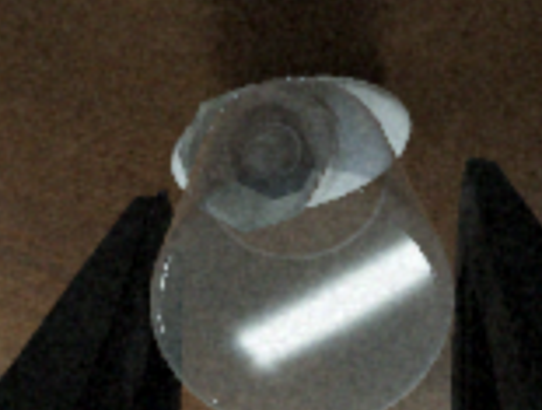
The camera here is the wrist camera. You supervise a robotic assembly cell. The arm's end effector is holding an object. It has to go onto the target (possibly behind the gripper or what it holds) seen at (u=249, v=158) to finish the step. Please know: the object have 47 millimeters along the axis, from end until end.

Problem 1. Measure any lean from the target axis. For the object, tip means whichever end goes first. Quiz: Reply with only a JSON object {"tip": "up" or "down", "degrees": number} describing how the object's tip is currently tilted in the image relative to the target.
{"tip": "up", "degrees": 13}

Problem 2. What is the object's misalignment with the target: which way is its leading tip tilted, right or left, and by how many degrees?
Left, 7 degrees

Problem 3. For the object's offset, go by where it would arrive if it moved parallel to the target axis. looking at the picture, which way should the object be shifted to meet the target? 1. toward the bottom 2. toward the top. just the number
2

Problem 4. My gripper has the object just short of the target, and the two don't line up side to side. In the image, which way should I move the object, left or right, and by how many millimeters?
Left, 8.8 mm

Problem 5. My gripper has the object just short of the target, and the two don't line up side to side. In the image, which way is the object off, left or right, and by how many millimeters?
Right, 8.8 mm

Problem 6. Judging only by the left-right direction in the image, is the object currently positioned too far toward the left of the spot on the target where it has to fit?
No
